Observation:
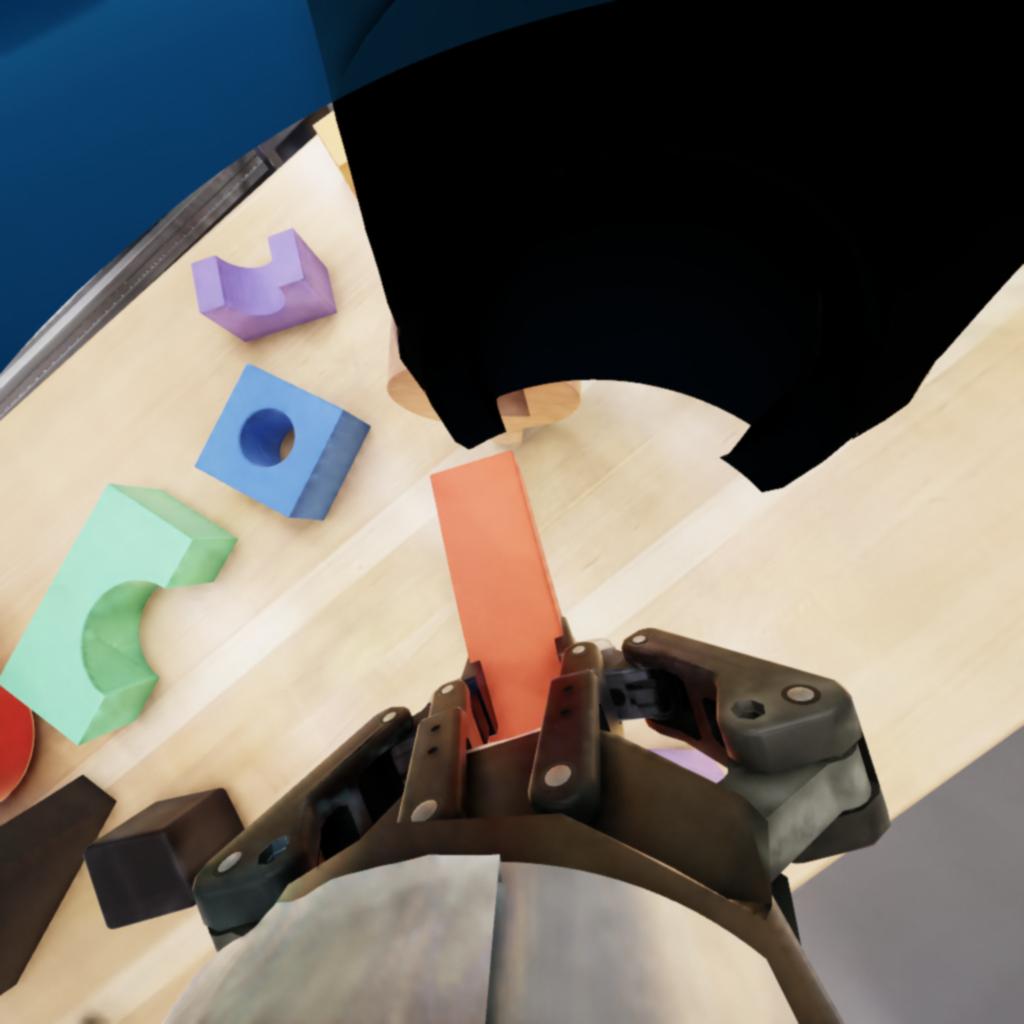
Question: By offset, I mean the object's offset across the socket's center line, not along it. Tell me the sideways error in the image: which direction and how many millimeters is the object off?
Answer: Left, 0.7 mm

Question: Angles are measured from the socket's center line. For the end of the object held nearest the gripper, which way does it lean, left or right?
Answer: right

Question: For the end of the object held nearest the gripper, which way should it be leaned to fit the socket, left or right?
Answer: left

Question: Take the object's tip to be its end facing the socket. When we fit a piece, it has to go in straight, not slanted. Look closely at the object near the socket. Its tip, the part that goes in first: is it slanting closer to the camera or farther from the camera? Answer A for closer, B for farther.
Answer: B

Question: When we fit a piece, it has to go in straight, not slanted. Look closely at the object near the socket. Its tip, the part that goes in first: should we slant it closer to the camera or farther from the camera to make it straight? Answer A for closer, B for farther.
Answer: A

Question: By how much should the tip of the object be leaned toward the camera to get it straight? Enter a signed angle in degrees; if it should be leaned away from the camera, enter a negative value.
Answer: 14°
